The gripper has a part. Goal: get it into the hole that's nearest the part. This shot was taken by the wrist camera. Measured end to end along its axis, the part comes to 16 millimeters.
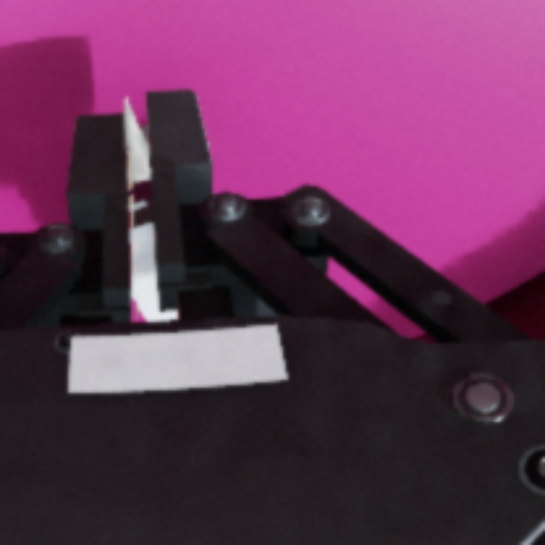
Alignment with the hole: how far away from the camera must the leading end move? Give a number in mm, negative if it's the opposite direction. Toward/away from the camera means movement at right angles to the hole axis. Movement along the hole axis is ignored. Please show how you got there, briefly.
Leading end at (140, 181), hole at (134, 207)
Gap along the axis ≈ 5.1 mm
Pushed straight in, it lands at (152, 205)
Its miss has a component of 7.1 px closer to the camera
Scale that way ≈ 3.37 px/mm
Offset = 7.1 / 3.37 = 2.1 mm
Answer: 2.1
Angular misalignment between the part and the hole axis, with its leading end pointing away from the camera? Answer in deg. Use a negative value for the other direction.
8
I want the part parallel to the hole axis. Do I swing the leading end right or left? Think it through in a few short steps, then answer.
Leading end at (140, 181)
10 mm back along its center line: (131, 129)
If it were straight, that would be at (115, 130)
The difference has a component of 15.3 px right
At about 6.7 px/mm, that's 15.3 / 6.7 = 2.3 mm
Its back end leans asin(2.3 / 10) = 13° that way, so its leading end points left
Answer: Right
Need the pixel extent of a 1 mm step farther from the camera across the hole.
3.3
